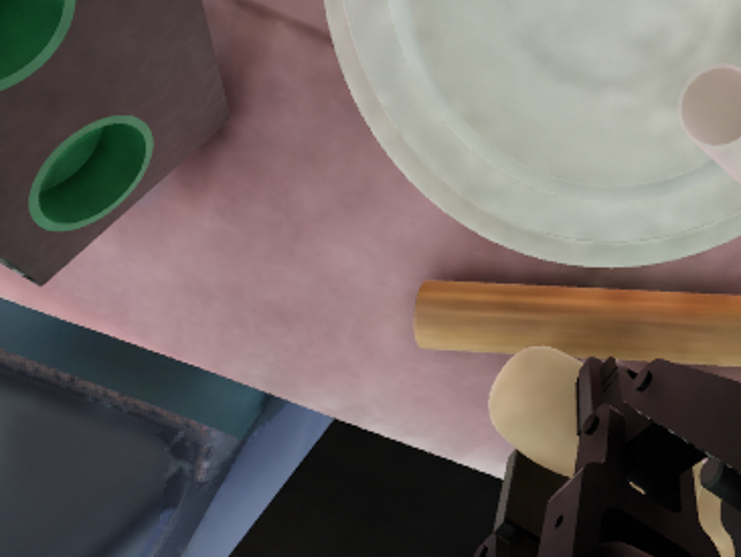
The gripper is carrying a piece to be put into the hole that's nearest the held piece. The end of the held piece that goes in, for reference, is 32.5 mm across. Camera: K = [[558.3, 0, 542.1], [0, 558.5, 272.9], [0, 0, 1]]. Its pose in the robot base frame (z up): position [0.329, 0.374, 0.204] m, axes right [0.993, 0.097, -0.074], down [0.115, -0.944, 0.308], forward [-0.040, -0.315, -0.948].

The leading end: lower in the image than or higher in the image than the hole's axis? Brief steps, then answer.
Leading end at [500, 373], hole at [96, 174]
Gap along the axis ≈ 128.6 mm
Pushed straight in, it lands at [124, 132]
Its miss has a component of 50.5 px toward the top of the picture
Scale that way ≈ 3.66 px/mm
Offset = 50.5 / 3.66 = 13.8 mm
=> higher
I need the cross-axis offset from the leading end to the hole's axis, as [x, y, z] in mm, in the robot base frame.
[-6.5, -11.9, 4.2]
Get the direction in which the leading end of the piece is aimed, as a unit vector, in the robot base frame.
[-0.88, 0.48, -0.01]
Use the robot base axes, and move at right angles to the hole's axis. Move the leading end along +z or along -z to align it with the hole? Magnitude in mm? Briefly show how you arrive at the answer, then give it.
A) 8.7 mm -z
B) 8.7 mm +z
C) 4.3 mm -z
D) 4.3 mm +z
Move toward the bottom of the picture ≈ 13.8 mm, along [-0.41, -0.76, 0.51]
Move to the far side ≈ 3.2 mm, along [-0.24, -0.44, -0.86]
z: 13.8 × 0.51 + 3.2 × -0.86 = 4.3 mm
=> D
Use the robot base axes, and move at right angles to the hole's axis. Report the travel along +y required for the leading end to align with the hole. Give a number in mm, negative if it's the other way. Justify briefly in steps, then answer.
Move toward the bottom of the picture ≈ 13.8 mm, along [-0.41, -0.76, 0.51]
Move to the far side ≈ 3.2 mm, along [-0.24, -0.44, -0.86]
y: 13.8 × -0.76 + 3.2 × -0.44 = -11.9 mm
=> -11.9
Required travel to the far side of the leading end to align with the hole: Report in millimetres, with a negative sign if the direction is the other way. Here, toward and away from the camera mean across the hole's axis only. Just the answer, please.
3.2
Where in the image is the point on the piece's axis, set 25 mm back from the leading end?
[566, 416]
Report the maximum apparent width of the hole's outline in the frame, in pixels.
128
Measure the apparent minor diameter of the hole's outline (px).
72
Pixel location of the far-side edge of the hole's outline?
[126, 190]
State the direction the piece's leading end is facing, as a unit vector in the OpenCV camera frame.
[-0.82, -0.56, -0.11]
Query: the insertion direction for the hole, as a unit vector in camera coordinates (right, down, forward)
[-0.82, -0.55, -0.12]
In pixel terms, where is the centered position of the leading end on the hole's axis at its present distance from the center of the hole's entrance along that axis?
[475, 411]
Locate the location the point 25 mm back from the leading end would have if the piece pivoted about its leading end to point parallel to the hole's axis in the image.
[566, 415]
